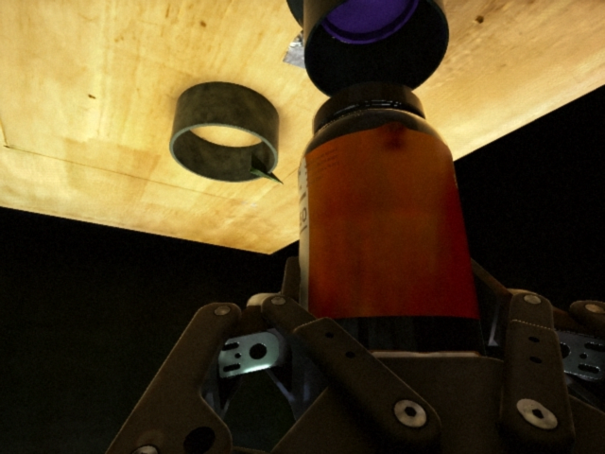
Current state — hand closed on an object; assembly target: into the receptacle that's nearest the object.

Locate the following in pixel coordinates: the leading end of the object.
(367, 121)
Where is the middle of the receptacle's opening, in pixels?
(374, 57)
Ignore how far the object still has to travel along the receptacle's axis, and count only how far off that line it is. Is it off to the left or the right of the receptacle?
left
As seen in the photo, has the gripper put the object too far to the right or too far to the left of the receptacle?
It has put it too far to the left.
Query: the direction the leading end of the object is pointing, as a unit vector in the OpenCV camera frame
[-0.01, -0.94, 0.35]
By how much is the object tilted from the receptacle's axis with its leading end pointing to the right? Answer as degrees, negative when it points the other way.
-0.3
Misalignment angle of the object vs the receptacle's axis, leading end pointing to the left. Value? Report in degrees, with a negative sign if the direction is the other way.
0.3
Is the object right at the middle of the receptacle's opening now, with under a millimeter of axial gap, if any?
No
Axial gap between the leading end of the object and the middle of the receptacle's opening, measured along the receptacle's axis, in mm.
48.0 mm
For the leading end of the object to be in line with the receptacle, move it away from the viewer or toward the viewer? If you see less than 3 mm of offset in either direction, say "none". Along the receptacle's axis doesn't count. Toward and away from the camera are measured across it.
Away
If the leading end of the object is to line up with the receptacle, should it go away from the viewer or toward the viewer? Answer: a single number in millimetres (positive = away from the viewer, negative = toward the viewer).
6.2
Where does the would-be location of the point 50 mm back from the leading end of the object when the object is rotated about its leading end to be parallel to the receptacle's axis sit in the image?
(374, 212)
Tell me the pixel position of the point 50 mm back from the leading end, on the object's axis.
(374, 213)
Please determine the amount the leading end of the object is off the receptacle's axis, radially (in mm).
8.9 mm
